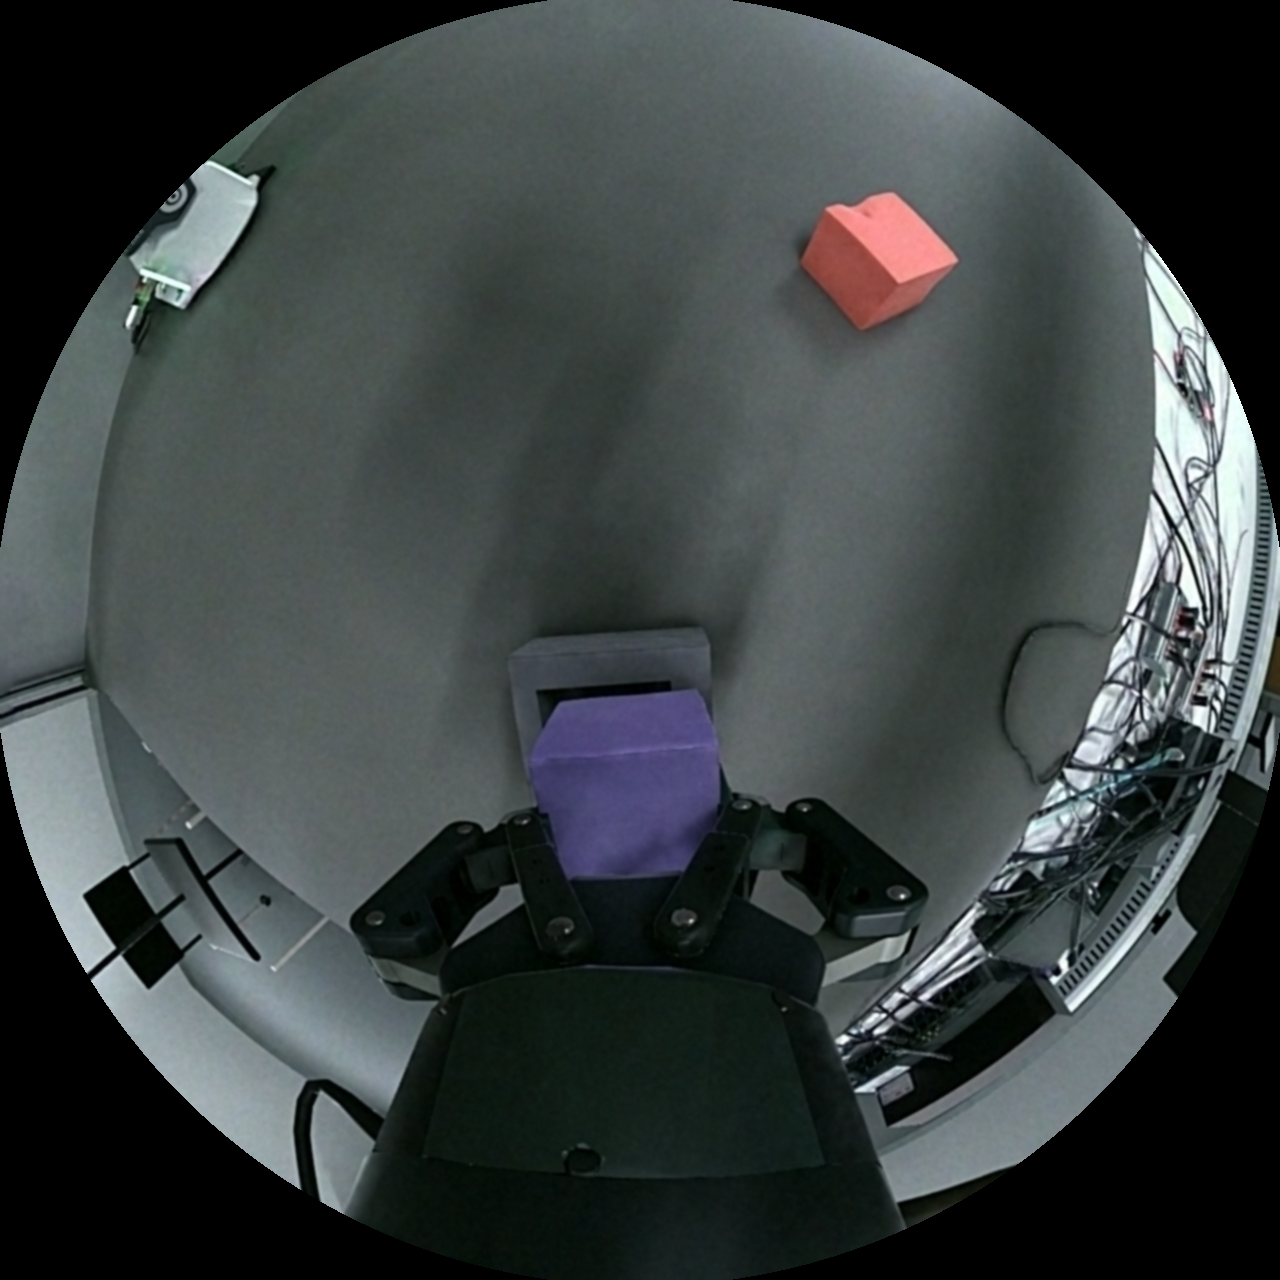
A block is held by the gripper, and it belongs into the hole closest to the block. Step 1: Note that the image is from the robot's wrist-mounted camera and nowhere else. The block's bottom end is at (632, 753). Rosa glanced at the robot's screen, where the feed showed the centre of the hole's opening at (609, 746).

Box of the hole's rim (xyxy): [535, 680, 677, 799]
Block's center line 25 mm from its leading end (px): (632, 779)
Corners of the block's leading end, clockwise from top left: (559, 698), (696, 688), (699, 800), (575, 809)
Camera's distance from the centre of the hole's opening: 21.6 cm
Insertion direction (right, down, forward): [0.07, -0.19, 0.98]
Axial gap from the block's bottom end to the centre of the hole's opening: 7.7 mm
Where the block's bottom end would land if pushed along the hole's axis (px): (634, 746)
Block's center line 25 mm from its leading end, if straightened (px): (627, 778)
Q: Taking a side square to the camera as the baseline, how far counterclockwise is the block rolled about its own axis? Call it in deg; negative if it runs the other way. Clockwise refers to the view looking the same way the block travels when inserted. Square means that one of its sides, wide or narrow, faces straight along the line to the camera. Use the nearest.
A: +5
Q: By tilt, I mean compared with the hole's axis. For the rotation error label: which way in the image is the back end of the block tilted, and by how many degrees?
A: Right, 5°
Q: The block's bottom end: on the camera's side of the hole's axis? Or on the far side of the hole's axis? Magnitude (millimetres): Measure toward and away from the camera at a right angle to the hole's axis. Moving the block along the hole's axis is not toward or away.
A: 3.1 mm to the camera's side
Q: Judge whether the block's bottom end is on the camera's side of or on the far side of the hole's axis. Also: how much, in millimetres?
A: 3.1 mm to the camera's side
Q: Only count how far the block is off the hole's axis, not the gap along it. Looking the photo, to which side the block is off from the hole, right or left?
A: Right
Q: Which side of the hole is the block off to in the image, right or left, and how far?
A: Right, 11.6 mm
